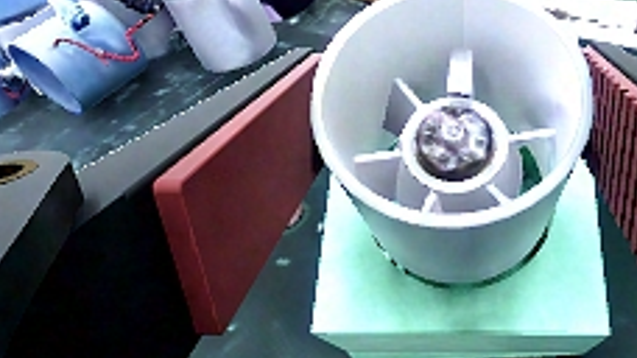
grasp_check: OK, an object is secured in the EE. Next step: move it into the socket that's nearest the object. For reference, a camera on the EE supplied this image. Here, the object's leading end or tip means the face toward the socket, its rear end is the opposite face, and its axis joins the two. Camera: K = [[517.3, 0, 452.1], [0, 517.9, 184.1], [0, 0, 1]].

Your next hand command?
Swing the object's rear end 3 deg away from the camera, pivoting on its leading end. Shift the object 0.0006 m right. Then slide it straight in.
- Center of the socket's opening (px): [460, 196]
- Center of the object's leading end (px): [457, 190]
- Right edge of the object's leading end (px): [550, 180]
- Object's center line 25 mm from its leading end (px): [455, 154]
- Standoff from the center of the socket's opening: 0.0035 m
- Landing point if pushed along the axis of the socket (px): [458, 195]
